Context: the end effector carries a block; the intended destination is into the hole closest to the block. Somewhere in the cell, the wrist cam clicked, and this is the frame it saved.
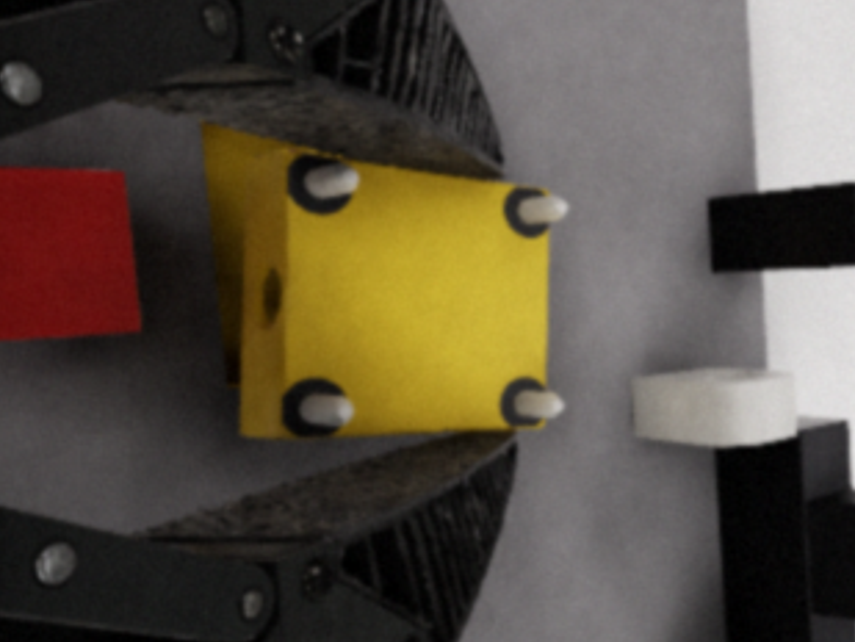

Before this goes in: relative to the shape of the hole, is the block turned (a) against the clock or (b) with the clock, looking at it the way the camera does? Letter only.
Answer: b

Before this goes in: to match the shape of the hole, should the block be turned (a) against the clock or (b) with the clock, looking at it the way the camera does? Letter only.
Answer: a

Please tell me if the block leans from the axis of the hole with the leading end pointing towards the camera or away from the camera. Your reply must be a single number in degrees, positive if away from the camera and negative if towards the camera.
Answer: -0.6

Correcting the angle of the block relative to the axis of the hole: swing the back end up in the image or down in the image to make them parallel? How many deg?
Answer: down, 0.6°

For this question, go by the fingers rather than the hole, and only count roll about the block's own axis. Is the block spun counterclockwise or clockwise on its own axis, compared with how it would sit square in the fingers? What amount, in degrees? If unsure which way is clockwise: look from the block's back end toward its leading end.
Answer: clockwise, 3.8°

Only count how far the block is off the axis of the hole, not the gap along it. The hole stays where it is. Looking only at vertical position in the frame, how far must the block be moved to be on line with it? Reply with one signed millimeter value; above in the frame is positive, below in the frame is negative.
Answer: +10.0 mm

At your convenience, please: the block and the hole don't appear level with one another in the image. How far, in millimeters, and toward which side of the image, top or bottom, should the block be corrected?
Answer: Toward the top, 10.0 mm

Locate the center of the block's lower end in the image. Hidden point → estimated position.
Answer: (381, 304)

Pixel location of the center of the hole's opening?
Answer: (358, 251)

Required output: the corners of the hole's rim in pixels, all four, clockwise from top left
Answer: (197, 113), (470, 133), (489, 363), (226, 392)

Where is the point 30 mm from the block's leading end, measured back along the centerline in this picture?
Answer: (462, 300)

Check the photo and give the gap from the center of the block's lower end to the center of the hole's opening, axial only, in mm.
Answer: 8.8 mm

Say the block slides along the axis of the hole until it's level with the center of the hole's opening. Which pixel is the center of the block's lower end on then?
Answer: (361, 304)

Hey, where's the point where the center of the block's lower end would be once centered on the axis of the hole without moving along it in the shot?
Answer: (379, 249)
